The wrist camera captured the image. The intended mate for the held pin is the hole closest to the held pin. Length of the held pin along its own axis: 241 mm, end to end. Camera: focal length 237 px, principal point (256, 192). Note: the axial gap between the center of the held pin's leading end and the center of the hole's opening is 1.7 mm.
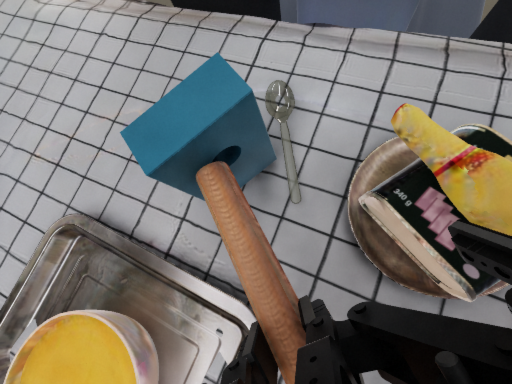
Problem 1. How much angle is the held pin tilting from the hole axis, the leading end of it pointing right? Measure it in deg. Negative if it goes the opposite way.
+10
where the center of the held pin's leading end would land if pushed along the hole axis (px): (210, 169)
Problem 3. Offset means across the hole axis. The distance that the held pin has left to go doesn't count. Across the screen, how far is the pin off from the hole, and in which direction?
14.2 mm to the left
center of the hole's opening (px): (226, 158)
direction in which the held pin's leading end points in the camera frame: [-0.44, -0.84, 0.32]
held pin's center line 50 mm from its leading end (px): (240, 231)
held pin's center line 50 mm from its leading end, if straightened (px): (251, 225)
